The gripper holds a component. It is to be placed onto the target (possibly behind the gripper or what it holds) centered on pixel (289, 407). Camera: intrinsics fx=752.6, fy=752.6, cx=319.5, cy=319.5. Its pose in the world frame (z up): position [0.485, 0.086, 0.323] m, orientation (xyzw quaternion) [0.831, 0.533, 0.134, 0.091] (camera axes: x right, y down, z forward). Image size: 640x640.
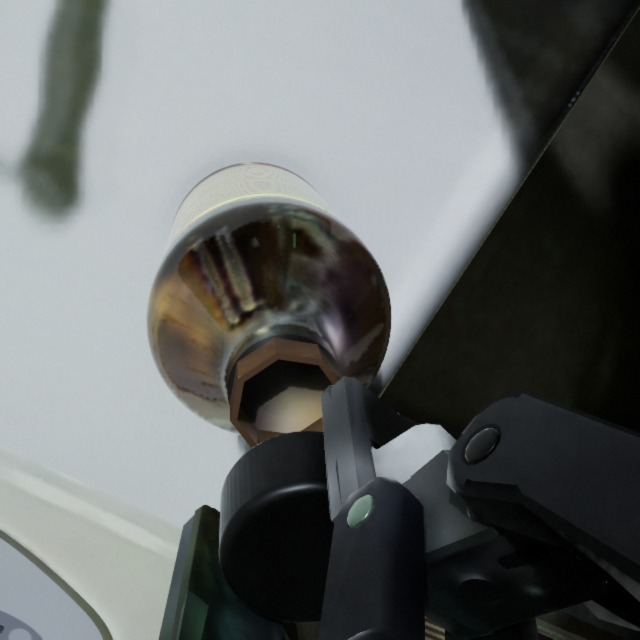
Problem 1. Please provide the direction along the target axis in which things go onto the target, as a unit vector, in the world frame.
[0.00, 0.00, -1.00]
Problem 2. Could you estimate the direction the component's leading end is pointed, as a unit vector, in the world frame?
[-0.10, 0.10, -0.99]
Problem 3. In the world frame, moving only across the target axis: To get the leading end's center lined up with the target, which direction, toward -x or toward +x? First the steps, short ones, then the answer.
Move to the right ≈ 0.7 mm, along [0.23, 0.97, 0.00]
Move further from the camera ≈ -7.6 mm, along [0.97, -0.23, 0.00]
x: 0.7 × 0.23 + -7.6 × 0.97 = -7.2 mm
Answer: -x
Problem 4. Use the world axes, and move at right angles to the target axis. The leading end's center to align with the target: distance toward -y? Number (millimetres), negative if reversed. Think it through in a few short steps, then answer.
Move to the right ≈ 0.7 mm, along [0.23, 0.97, 0.00]
Move further from the camera ≈ -7.6 mm, along [0.97, -0.23, 0.00]
y: 0.7 × 0.97 + -7.6 × -0.23 = 2.4 mm
Answer: -2.4
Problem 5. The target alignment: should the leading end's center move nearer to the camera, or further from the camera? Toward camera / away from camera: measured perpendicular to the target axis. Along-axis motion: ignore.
nearer
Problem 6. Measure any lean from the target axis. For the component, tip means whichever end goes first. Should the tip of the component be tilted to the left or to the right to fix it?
The tip should be tilted to the left.
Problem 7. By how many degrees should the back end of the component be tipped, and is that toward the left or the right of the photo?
4°, toward the right.
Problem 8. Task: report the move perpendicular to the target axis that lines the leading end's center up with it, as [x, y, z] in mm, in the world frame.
[-7.3, 2.4, 0.0]
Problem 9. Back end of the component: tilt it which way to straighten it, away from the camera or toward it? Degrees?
Toward the camera, 7°
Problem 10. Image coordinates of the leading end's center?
(305, 500)
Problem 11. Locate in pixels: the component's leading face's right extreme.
(388, 486)
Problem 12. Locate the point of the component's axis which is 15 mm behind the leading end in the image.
(309, 558)
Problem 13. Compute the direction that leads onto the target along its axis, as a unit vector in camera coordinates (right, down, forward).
[-0.13, -0.29, 0.95]
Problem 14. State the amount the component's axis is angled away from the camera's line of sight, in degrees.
39 degrees
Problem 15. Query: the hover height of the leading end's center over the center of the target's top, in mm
25.1 mm
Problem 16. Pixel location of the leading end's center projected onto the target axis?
(301, 463)
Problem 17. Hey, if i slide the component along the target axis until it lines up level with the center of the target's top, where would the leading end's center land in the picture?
(292, 440)
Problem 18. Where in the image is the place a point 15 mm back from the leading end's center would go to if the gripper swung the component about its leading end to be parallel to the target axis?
(314, 548)
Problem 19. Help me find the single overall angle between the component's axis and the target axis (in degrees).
8 degrees
